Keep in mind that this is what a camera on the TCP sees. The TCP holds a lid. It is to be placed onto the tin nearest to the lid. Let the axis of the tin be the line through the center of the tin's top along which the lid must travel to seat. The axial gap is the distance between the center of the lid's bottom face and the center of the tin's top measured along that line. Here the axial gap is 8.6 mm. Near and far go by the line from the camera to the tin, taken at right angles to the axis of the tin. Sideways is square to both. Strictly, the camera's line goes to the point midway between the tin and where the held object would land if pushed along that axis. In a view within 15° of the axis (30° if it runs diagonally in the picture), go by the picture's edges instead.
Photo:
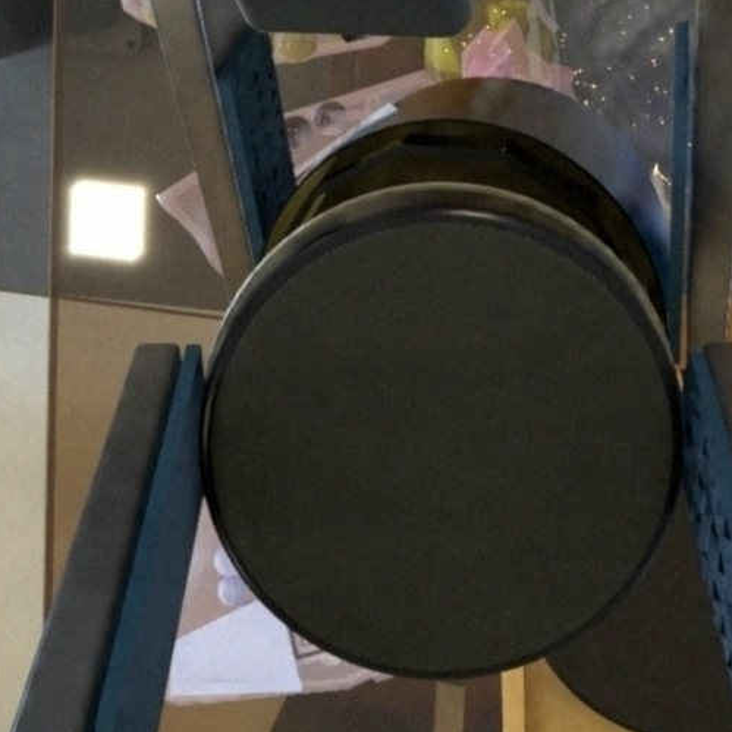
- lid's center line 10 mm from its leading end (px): (442, 448)
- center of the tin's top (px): (448, 337)
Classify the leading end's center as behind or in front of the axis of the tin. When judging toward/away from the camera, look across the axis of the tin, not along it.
behind
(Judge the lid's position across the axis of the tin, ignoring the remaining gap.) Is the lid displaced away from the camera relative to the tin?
Yes
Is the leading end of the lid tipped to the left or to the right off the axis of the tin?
left
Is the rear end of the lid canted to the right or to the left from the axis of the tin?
right
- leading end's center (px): (440, 416)
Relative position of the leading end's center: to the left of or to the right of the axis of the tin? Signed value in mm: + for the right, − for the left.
3.8
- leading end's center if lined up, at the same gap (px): (436, 360)
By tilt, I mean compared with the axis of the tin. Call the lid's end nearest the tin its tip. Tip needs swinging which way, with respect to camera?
Toward the camera.
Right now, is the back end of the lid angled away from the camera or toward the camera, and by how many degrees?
Toward the camera, 6.6 degrees
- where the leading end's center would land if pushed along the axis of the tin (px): (452, 391)
